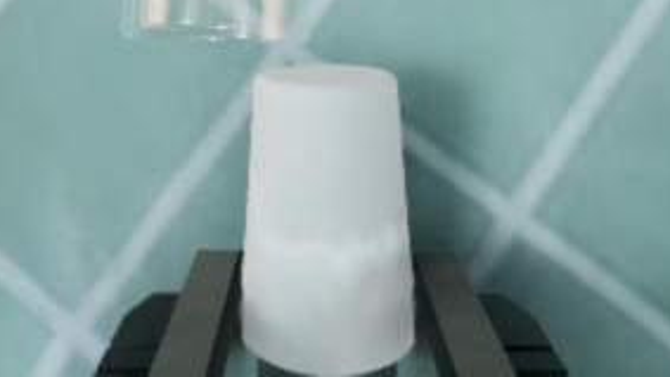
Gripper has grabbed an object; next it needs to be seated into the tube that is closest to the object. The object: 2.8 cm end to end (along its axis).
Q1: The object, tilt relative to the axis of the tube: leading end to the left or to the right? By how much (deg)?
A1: left, 2 deg
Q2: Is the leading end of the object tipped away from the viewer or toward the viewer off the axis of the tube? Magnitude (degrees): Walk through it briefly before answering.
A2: If it were straight, the object would be seen about 89° from end-on
It's seen about 99° from end-on
Its back end leans 99 - 89 = 10° away from the viewer, so its leading end points toward the viewer
Answer: toward, 10 deg
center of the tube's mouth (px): (216,38)
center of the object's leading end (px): (325,73)
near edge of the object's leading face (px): (331,85)
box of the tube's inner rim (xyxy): [129, 31, 301, 43]
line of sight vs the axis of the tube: 86 deg
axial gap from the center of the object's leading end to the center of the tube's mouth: 3.3 mm
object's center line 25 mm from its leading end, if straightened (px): (321,315)
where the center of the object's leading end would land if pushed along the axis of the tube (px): (325,43)
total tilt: 10 deg
